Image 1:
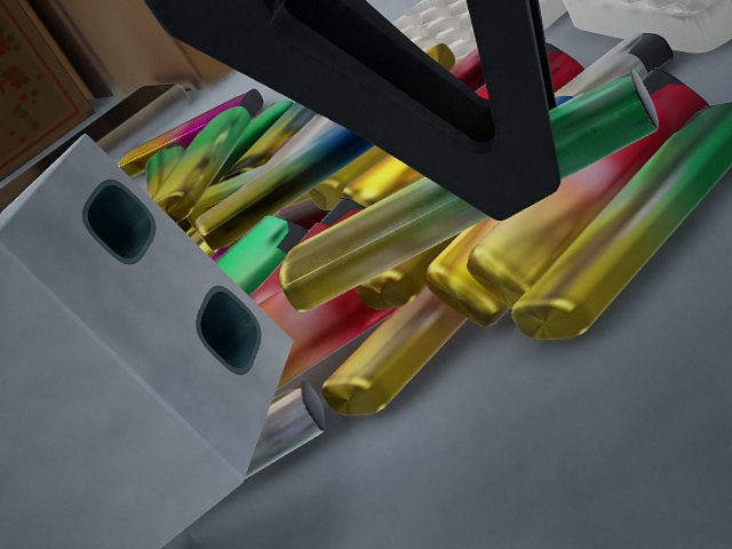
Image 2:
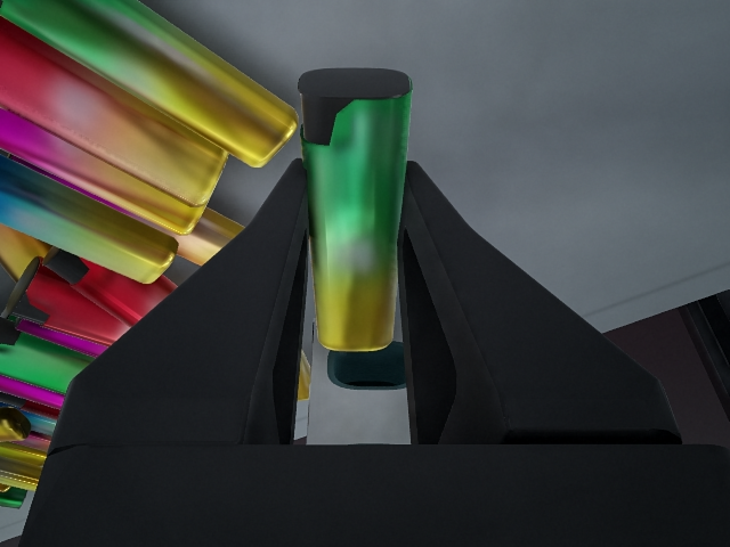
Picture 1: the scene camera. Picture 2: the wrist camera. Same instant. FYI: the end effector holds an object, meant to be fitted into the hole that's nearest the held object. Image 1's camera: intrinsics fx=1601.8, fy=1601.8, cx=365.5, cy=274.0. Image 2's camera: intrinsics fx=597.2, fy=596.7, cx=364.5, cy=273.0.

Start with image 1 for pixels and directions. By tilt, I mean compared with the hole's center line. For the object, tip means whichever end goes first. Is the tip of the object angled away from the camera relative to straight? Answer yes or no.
no
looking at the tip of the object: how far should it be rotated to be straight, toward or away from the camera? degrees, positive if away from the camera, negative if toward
+3.5°
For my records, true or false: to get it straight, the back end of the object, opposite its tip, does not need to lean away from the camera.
True
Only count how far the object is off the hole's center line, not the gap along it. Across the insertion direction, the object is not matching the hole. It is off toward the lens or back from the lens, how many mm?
Back from the lens, 6.1 mm.
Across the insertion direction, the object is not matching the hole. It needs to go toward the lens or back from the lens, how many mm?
Toward the lens, 6.1 mm.
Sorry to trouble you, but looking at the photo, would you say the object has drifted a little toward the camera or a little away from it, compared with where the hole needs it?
away
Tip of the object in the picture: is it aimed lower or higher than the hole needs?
higher
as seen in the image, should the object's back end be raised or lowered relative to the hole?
it should be raised.
